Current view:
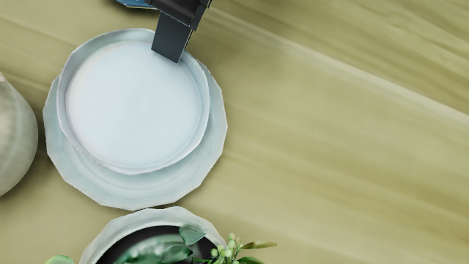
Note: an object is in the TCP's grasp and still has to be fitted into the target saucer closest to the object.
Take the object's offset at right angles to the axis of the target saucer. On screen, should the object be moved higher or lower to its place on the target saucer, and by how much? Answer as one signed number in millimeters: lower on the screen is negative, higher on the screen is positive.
-11.5 mm
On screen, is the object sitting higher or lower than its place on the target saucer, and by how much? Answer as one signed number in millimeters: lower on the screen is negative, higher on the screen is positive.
+11.5 mm
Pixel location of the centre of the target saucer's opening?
(140, 119)
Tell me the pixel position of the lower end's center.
(136, 104)
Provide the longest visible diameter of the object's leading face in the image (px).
136 px
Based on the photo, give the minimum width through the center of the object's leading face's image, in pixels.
126 px
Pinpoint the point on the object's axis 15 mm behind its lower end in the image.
(136, 99)
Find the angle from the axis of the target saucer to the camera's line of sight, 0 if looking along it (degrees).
11 degrees
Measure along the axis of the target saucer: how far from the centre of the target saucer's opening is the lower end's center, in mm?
Can't tell exactly from nearly end-on: about 0 to 11 mm. A look from the side would help.
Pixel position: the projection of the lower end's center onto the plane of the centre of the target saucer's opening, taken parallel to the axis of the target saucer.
(136, 104)
